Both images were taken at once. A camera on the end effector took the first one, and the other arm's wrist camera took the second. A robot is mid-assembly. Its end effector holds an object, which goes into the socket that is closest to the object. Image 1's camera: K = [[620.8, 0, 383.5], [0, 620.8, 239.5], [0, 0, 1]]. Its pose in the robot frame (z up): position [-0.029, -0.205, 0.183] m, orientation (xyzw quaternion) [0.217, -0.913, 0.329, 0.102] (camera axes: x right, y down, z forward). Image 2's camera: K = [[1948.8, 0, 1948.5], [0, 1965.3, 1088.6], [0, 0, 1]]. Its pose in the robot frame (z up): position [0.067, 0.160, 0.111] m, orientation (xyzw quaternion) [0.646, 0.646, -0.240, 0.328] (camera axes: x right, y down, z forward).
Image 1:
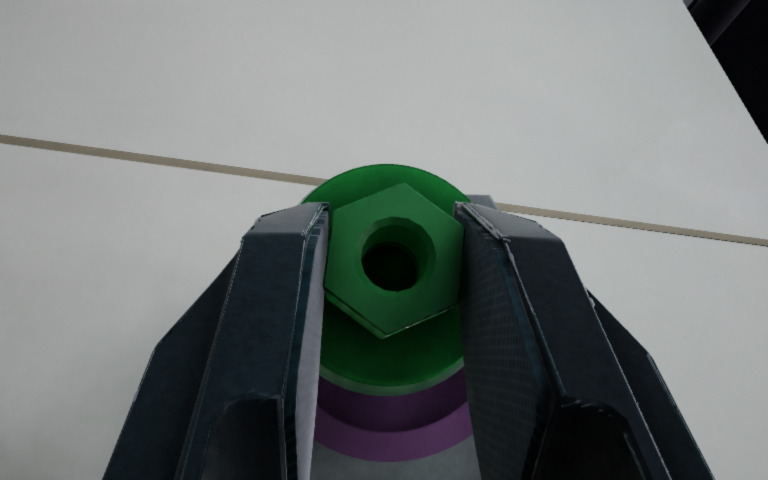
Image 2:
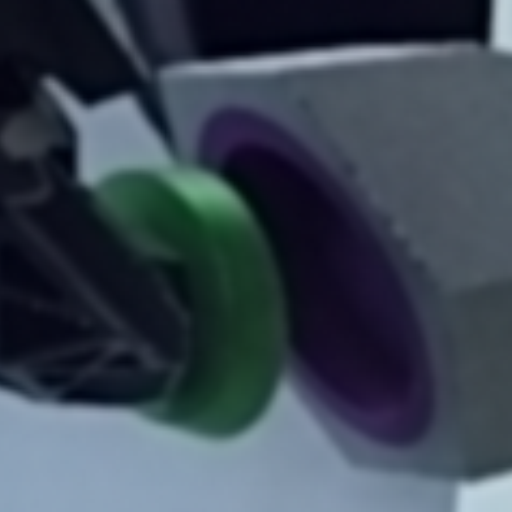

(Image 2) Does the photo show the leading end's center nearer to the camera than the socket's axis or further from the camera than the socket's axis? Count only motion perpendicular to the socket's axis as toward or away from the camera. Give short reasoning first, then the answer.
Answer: Image 2: leading end at (199, 305), socket at (316, 284)
Image 1: leading end at (386, 277), socket at (391, 323)
Let g be the gap along the axis, d the offset away from image 2's camera, and s the offset downward in image 2
s ≈ -0.1 mm
In image 2 it looks 16.2 mm out along the axis: 0.91 g + 0.41 d = 16.2
In image 1 it looks 1.9 mm across the axis (right is positive): 0.74 d - 0.68 s = 1.9
Solving: g = 16.7 mm, d = 2.5 mm
Answer: further
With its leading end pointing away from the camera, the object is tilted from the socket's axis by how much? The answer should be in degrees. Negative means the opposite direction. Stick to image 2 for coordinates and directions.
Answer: 11
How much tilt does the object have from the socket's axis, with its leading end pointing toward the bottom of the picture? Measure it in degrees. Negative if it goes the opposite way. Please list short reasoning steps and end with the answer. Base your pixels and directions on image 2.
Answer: Leading end at (199, 305)
10 mm back along its center line: (127, 295)
If it were straight, that would be at (129, 319)
The difference has a component of 25.4 px toward the top of the picture
At about 7.72 px/mm, that's 25.4 / 7.72 = 3.3 mm
Its rear end leans asin(3.3 / 10) = 19° that way, so its leading end points toward the bottom of the picture
Answer: 19
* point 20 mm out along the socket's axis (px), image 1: (376, 279)
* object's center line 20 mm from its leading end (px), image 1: (394, 258)
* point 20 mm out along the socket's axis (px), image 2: (183, 309)
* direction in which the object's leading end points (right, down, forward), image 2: [0.31, -0.20, 0.93]
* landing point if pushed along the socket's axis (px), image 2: (309, 285)
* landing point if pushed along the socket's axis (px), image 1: (397, 313)
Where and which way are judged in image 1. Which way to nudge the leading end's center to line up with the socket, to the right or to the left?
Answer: left
